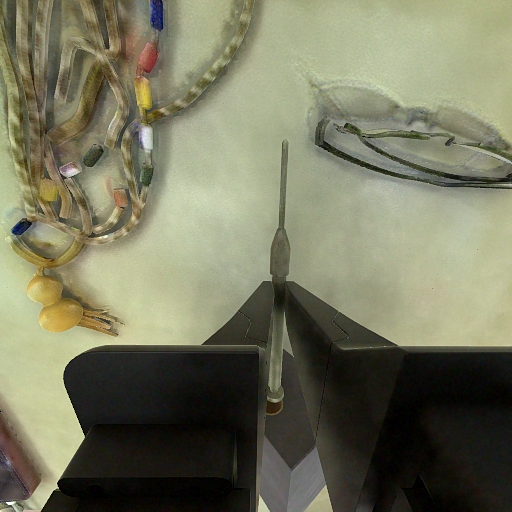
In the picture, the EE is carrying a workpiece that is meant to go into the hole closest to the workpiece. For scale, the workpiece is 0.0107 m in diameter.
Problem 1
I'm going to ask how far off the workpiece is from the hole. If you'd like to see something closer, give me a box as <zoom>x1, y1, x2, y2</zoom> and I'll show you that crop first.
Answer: <zoom>200, 320, 340, 460</zoom>
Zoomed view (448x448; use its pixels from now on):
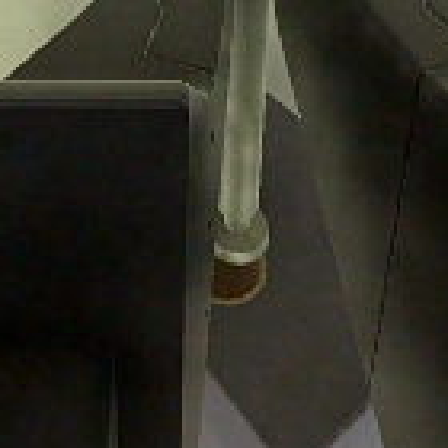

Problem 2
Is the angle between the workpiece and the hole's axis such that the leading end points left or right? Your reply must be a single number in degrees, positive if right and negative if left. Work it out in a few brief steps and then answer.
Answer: Leading end at [235, 242]
30 mm back along its center line: [242, 93]
If it were straight, that would be at [245, 94]
The difference has a component of 2.4 px left
At about 6.63 px/mm, that's 2.4 / 6.63 = 0.4 mm
Its tail end leans asin(0.4 / 30) = 1° that way, so its leading end points right
Answer: 1

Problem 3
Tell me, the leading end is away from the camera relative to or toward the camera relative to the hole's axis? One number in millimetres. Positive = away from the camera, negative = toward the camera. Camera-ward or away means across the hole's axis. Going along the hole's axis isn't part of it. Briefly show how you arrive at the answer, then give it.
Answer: Leading end at [235, 242], hole at [224, 264]
Gap along the axis ≈ 8.1 mm
Pushed straight in, it lands at [233, 279]
Its miss has a component of 13.2 px toward the camera
Scale that way ≈ 5.39 px/mm
Offset = 13.2 / 5.39 = 2.4 mm
Answer: -2.4
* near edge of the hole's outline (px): [222, 299]
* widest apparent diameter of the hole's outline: 74 px
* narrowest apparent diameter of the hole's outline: 66 px
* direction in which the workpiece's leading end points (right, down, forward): [-0.01, 0.95, 0.32]
